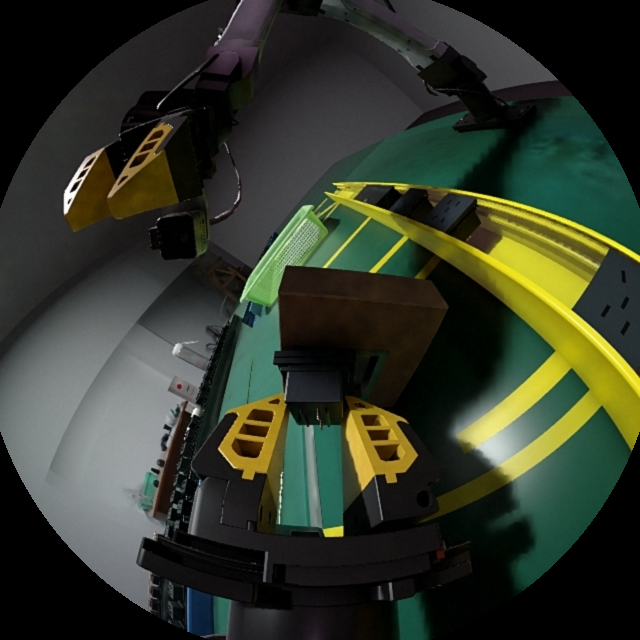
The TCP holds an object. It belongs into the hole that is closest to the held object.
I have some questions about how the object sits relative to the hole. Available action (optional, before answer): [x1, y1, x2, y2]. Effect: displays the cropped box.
[200, 240, 410, 450]
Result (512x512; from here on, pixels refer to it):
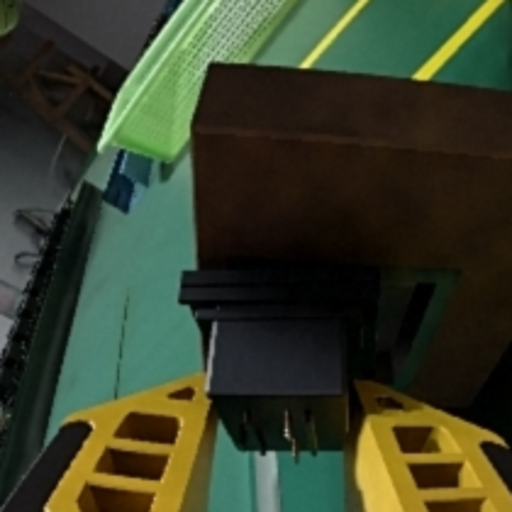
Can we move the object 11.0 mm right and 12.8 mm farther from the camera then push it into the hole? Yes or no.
No. Swing the object's rear end 7 degrees closer to the camera, pivoting on its leading end. Twist it 10 degrees clockwise, as seen from its rear end. Then make that move, and guide it straight in.
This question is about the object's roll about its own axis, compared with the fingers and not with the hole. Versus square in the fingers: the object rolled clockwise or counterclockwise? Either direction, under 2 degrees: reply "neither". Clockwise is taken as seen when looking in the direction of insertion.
Counterclockwise
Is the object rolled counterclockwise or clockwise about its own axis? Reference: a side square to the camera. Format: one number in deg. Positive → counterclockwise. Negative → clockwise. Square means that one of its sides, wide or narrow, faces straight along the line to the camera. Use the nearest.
7
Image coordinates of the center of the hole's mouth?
[331, 337]
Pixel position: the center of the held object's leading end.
[288, 320]
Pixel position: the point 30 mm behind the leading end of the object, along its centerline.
[283, 436]
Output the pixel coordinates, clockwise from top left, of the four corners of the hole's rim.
[248, 272], [437, 283], [394, 384], [244, 378]
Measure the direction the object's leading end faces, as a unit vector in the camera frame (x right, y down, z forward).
[0.03, -0.73, 0.68]
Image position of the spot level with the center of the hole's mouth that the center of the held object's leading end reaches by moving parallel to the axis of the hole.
[288, 308]
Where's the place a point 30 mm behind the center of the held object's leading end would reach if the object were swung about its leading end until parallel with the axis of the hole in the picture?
[285, 430]
